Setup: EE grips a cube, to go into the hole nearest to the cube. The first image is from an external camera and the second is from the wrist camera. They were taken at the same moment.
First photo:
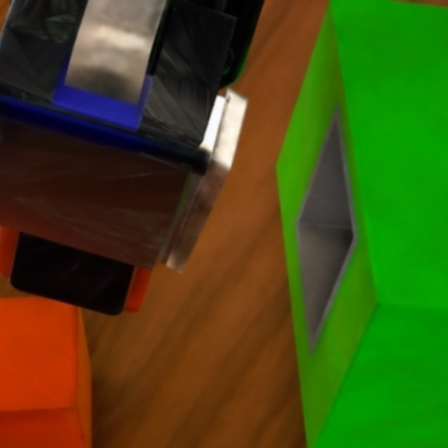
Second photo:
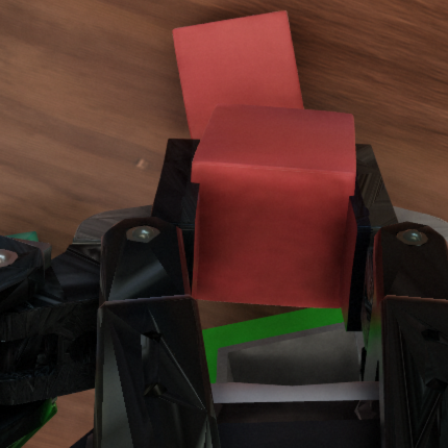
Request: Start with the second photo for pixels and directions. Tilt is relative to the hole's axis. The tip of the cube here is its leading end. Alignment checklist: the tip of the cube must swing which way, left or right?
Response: right
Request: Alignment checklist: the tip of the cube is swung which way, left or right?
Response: left
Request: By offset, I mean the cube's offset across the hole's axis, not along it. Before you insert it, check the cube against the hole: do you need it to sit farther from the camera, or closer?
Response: Farther
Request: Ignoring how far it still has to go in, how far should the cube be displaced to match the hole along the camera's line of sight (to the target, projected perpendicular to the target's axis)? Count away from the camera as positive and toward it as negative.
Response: +1.6 mm
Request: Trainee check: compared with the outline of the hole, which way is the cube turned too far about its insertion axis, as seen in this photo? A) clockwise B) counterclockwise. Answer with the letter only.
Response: A
